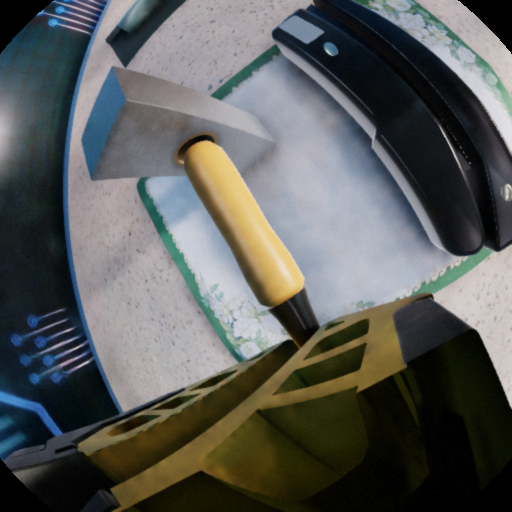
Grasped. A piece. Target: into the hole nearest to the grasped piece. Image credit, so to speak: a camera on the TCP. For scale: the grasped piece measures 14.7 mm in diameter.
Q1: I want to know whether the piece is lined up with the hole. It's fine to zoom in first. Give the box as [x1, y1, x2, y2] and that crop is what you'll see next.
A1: [120, 100, 310, 290]
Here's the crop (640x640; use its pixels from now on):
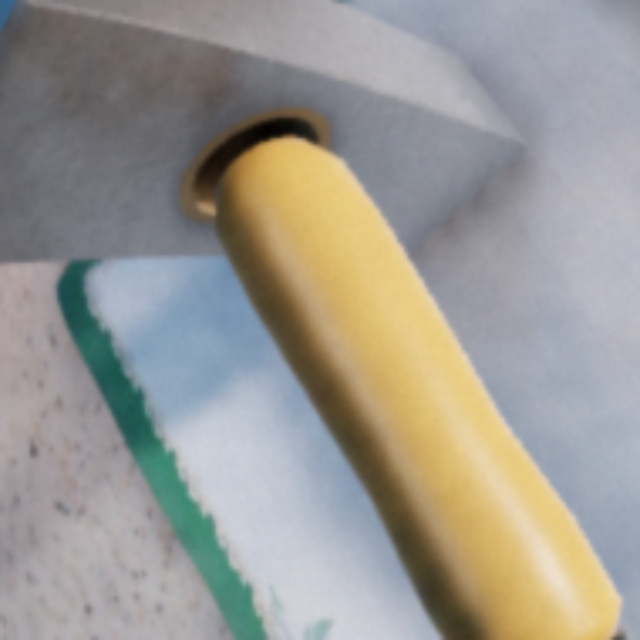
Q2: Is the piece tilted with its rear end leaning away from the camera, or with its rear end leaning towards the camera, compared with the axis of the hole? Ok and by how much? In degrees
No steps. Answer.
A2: Towards, 3°
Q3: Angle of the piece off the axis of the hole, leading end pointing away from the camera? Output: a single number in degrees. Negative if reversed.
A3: 3
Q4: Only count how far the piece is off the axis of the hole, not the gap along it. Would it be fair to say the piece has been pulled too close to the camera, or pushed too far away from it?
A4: pulled
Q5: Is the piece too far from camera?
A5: No
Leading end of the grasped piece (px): [262, 171]
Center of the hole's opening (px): [256, 168]
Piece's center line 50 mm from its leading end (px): [529, 614]
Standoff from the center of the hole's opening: 5.3 mm
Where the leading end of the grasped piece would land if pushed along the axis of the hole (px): [241, 136]
